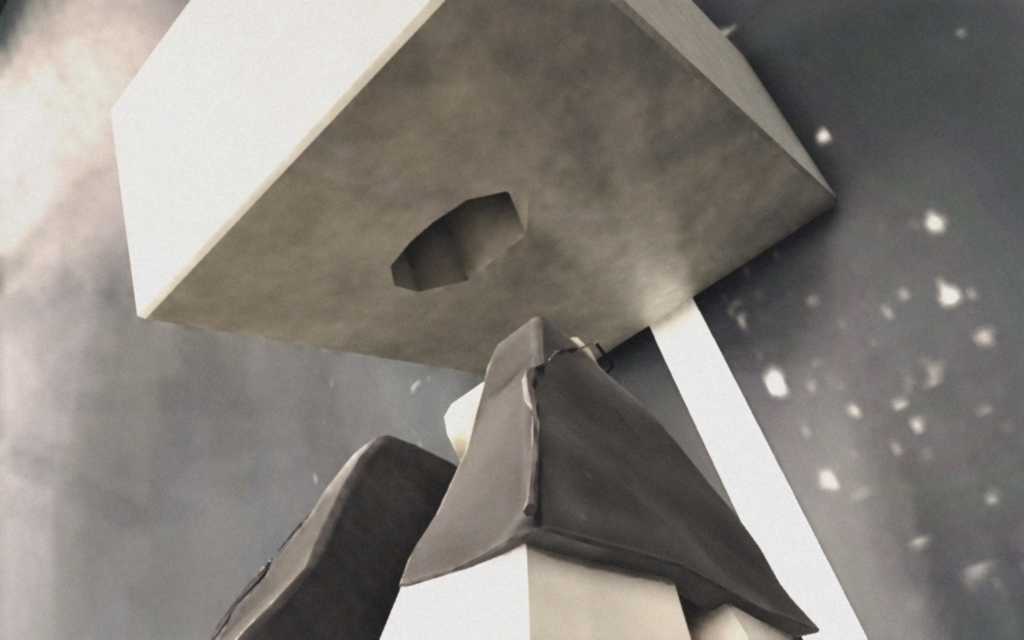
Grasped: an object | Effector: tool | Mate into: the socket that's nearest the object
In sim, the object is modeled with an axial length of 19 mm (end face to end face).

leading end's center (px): [506, 372]
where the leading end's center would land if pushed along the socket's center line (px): [460, 246]
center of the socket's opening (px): [461, 245]

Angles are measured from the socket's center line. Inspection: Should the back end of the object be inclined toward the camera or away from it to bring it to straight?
The back end should be inclined 9.2° toward the camera.

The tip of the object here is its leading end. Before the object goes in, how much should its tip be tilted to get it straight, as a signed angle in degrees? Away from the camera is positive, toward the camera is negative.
+9.2°
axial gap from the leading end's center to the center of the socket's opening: 16.0 mm
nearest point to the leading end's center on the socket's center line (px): [507, 371]
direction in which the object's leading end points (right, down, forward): [-0.44, -0.85, 0.28]
